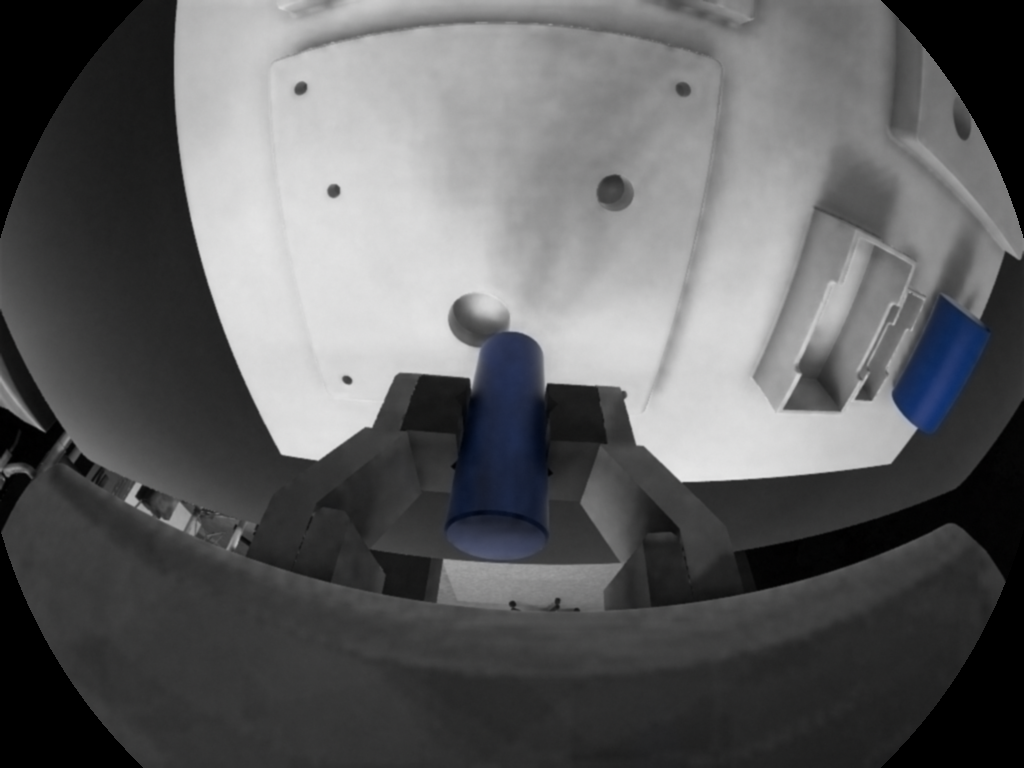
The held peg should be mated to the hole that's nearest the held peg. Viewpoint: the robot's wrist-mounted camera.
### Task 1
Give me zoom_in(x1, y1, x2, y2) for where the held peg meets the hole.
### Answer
zoom_in(320, 210, 720, 610)
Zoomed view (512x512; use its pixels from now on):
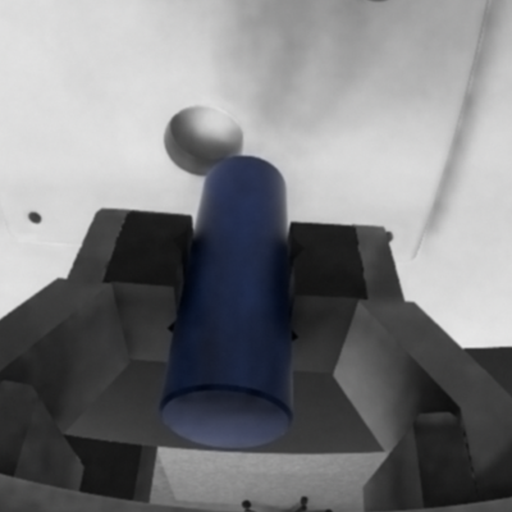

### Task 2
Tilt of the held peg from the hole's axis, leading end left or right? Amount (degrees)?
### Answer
Right, 1°

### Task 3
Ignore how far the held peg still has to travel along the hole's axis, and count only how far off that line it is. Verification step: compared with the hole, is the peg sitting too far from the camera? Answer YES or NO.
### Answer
YES

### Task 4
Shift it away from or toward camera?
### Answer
Toward

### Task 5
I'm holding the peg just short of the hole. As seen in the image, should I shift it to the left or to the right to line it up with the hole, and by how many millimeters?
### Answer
To the left, 10 mm

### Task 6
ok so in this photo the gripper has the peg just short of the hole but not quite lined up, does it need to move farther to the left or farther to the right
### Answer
farther to the left

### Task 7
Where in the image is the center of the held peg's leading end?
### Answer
(244, 190)

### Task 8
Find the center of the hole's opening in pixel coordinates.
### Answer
(203, 142)

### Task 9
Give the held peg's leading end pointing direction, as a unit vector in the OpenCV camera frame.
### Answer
[0.05, -0.62, 0.78]

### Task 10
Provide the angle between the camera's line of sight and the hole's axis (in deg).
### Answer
29°

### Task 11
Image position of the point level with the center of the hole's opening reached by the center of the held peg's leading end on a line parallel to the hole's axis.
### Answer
(247, 157)
